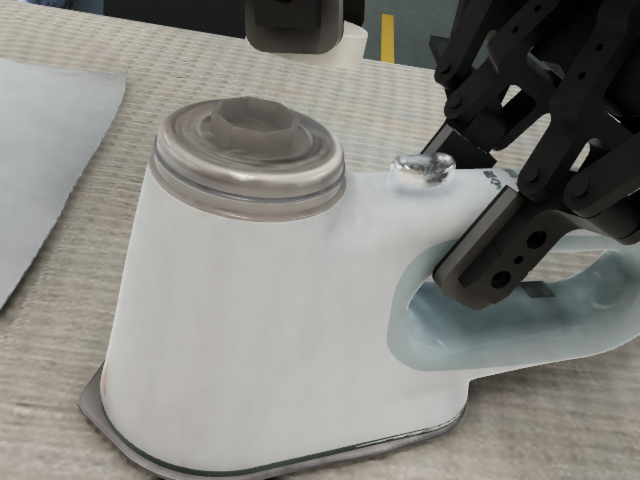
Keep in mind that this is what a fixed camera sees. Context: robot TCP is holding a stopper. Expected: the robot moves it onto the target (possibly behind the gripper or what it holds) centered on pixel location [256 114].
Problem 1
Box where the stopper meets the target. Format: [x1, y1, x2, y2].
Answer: [120, 0, 400, 280]
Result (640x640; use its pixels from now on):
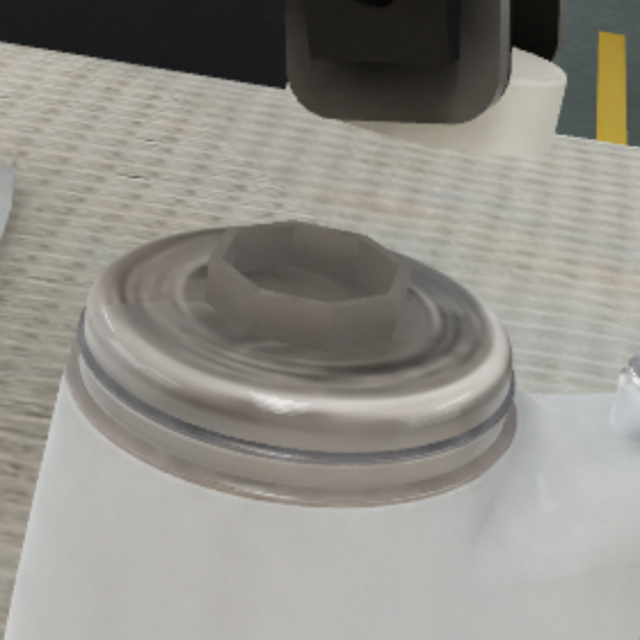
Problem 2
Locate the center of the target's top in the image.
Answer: (311, 262)
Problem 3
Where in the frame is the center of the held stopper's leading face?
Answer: (419, 117)
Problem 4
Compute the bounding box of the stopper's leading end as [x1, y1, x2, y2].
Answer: [287, 81, 551, 155]
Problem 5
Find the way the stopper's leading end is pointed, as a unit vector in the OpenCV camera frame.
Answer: [-0.21, 0.90, 0.37]
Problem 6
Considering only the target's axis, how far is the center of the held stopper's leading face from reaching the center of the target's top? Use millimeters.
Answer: 22.5 mm
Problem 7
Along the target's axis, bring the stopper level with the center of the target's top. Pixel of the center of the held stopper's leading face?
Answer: (390, 299)
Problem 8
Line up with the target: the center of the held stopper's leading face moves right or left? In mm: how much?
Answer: Left, 9.8 mm
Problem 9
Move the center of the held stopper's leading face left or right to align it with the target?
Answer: Left
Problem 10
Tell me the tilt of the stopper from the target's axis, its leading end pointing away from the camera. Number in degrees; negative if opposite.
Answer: -9
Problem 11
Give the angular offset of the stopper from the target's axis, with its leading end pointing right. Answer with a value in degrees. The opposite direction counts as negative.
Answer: -3
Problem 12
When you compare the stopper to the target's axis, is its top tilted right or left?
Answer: Right
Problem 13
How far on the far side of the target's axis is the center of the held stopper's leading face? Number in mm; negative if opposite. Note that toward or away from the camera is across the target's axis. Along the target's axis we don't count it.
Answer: -6.9
